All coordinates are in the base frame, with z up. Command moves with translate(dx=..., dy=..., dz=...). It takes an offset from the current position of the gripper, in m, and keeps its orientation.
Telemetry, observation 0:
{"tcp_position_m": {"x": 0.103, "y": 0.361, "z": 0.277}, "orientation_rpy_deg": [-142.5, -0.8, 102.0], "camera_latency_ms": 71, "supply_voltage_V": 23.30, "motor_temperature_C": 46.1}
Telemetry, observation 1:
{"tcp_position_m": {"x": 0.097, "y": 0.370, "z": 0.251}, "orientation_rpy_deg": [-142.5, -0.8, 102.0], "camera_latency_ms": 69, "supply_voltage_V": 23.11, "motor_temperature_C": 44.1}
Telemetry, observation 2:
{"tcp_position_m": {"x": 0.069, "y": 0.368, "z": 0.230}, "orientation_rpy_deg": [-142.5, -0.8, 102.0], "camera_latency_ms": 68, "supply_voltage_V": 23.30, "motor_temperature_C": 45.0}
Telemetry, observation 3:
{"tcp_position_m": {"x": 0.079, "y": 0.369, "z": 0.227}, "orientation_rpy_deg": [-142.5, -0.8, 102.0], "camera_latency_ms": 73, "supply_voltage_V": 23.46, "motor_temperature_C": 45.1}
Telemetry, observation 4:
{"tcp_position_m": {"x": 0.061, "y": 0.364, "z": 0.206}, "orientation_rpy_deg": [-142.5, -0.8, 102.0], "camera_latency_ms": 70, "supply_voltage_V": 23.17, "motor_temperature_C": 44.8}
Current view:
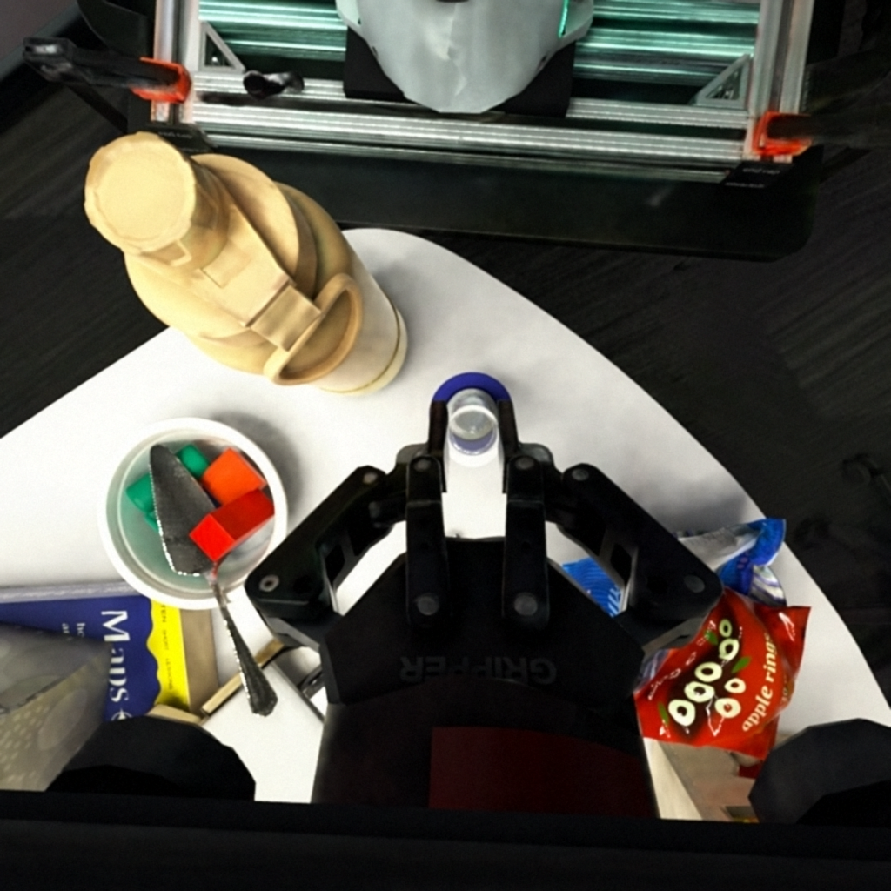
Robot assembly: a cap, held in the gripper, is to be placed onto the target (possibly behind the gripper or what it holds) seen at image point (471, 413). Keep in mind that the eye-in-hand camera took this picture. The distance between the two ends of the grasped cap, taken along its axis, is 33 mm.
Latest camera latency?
70 ms
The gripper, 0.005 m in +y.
translate(dx=0.000, dy=0.005, dz=0.000)
